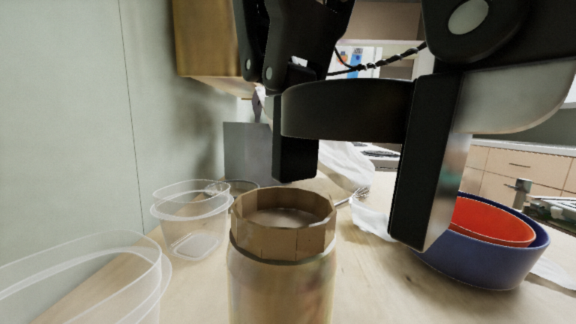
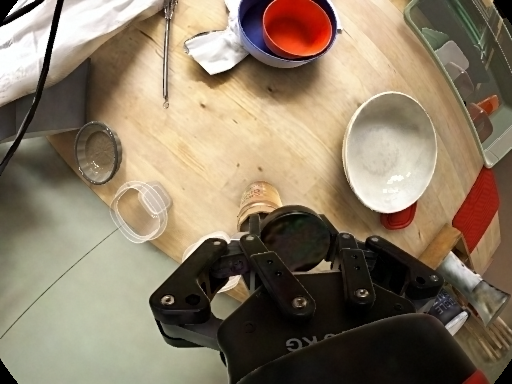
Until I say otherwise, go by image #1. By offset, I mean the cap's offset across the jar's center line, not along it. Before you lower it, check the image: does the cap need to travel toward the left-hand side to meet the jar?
Yes

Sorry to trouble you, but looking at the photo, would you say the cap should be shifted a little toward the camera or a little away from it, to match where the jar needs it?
away

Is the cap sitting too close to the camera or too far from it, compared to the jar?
Too close

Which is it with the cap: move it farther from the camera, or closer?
Move it farther from the camera, 4 mm.
